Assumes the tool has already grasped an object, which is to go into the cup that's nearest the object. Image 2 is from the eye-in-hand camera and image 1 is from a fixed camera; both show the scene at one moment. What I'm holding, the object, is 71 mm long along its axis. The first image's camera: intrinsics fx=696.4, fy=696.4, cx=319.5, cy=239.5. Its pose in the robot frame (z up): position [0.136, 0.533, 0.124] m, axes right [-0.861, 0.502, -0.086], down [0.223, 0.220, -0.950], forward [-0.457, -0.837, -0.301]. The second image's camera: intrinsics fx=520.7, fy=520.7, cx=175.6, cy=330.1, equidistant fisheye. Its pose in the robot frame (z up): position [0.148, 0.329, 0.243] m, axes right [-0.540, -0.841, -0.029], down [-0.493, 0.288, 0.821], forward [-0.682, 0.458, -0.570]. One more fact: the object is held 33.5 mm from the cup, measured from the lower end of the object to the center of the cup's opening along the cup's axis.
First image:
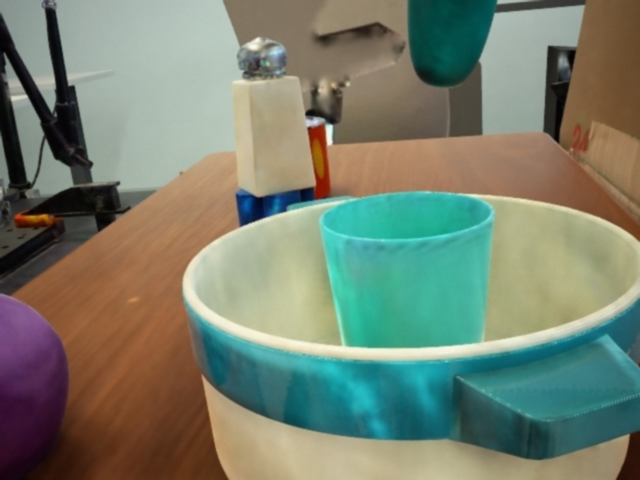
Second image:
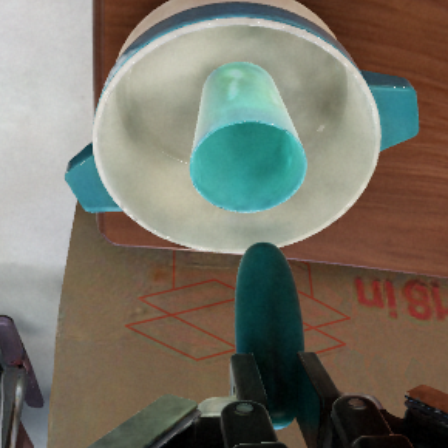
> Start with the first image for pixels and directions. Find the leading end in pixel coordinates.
[440, 87]
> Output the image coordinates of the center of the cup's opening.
[405, 213]
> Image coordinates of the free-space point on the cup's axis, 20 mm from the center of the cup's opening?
[401, 142]
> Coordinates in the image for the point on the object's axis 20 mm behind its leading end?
[450, 10]
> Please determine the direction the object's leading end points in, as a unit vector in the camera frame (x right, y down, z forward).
[-0.09, 0.95, 0.30]
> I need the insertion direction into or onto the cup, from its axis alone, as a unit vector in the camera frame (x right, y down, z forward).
[0.09, 0.95, 0.30]
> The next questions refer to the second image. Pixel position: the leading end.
[262, 246]
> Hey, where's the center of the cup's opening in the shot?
[248, 169]
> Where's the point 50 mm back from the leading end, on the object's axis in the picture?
[270, 369]
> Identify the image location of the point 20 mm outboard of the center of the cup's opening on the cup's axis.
[252, 201]
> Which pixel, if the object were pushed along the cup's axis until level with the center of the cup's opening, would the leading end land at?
[255, 191]
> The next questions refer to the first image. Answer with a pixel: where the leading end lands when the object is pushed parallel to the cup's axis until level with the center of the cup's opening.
[444, 206]
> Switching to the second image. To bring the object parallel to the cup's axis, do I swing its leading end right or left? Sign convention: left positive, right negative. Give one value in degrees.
1
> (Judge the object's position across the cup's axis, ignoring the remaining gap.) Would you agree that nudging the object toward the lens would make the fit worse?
No
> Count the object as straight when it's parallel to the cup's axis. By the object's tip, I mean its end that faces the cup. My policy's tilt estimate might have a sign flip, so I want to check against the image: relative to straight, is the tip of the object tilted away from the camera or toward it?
The tip is tilted toward the camera.
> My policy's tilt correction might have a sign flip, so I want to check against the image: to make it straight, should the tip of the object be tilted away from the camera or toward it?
The tip should be tilted away from the camera.
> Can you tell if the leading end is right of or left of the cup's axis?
right
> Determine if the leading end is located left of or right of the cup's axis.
right
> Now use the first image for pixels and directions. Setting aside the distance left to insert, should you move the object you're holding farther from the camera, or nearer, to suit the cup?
Nearer
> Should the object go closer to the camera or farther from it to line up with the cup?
Closer
